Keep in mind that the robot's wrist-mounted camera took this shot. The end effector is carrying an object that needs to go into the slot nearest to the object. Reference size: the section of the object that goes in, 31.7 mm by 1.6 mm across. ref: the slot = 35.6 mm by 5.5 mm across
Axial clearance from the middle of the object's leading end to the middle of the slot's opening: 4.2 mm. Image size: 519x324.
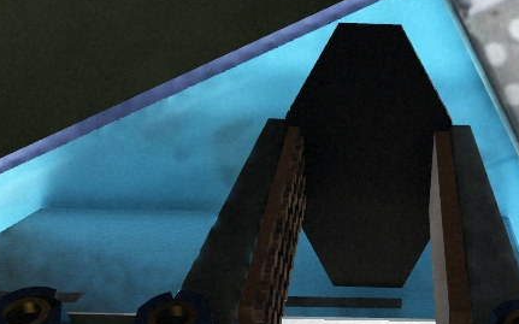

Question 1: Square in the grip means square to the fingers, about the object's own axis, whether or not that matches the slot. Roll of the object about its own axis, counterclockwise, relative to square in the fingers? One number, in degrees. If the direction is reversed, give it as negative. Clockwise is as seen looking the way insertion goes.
-1
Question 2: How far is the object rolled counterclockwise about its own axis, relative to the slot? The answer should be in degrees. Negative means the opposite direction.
1
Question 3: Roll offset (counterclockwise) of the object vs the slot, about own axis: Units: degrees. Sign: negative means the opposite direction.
1
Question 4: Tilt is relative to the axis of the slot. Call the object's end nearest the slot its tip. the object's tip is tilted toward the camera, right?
no
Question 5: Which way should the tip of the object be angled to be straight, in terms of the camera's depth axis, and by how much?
Toward the camera, 16°
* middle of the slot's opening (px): (325, 302)
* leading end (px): (368, 284)
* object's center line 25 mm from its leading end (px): (368, 195)
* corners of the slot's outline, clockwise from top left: (253, 295), (402, 298), (401, 308), (247, 305)
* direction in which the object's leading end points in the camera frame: [-0.04, 0.88, 0.48]
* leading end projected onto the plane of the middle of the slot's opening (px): (368, 301)
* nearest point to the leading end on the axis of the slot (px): (325, 285)
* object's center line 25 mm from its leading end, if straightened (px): (368, 182)
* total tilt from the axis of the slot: 16 degrees
